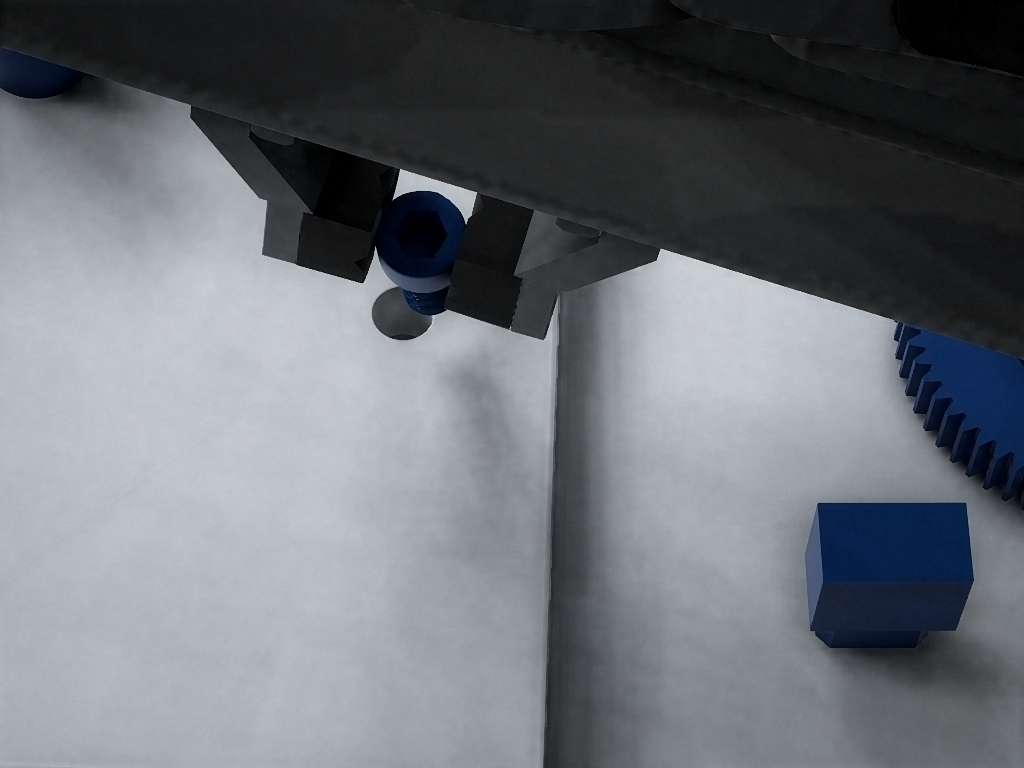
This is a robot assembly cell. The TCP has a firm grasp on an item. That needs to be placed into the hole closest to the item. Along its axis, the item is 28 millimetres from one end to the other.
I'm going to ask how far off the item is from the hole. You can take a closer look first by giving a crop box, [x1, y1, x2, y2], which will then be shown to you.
[310, 100, 620, 410]
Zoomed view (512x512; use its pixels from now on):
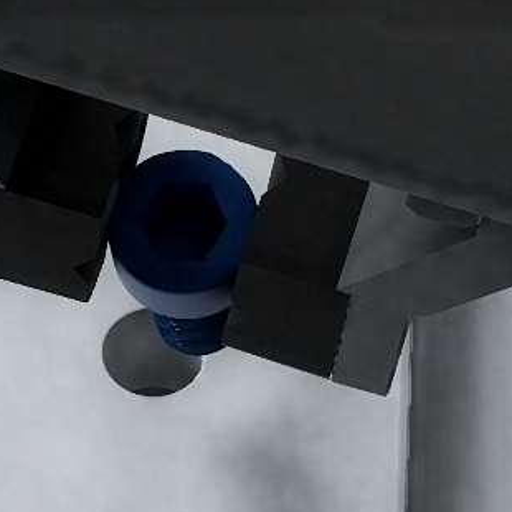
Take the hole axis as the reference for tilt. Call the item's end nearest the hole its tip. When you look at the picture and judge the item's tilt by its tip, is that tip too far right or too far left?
The tip is too far right.
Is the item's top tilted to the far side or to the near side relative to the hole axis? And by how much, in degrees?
Near side, 16°
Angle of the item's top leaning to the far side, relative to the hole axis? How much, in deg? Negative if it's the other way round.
-16
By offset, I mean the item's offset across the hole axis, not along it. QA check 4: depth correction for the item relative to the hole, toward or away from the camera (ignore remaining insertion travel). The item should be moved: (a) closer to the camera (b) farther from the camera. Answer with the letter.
b
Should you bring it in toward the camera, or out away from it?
Out away from it
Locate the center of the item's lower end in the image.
(199, 312)
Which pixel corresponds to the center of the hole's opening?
(153, 351)
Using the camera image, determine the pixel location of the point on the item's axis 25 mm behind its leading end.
(184, 232)
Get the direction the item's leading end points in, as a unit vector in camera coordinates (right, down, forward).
[0.03, 0.24, 0.97]
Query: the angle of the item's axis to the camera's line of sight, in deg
16°
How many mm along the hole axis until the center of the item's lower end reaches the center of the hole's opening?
9.2 mm
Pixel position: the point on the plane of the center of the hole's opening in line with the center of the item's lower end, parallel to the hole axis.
(198, 365)
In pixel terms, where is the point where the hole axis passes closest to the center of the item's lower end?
(153, 298)
